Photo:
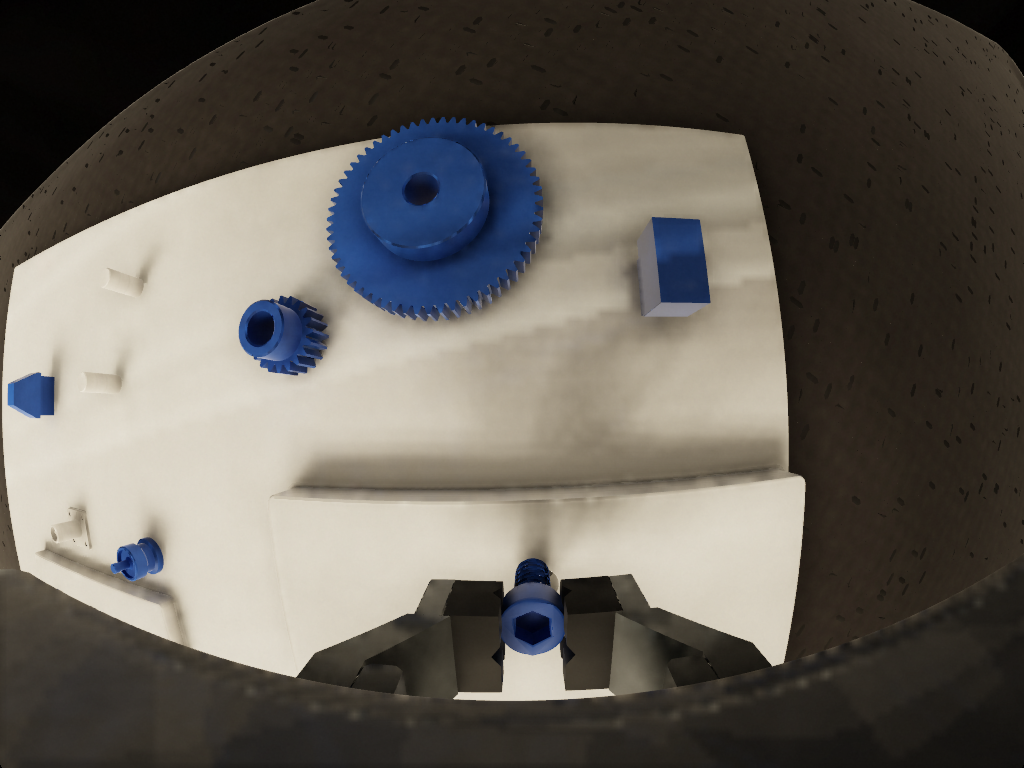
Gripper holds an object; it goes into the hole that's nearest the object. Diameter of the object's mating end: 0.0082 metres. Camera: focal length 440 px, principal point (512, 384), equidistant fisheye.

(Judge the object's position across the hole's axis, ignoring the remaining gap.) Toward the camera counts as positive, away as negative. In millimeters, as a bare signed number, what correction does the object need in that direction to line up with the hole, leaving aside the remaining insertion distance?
-4.2

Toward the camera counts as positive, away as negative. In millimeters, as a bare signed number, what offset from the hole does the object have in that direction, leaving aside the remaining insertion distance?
4.2

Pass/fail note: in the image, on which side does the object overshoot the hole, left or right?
Left

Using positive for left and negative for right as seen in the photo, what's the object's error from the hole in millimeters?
+1.9 mm

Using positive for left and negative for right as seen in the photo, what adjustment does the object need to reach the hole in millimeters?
-1.9 mm
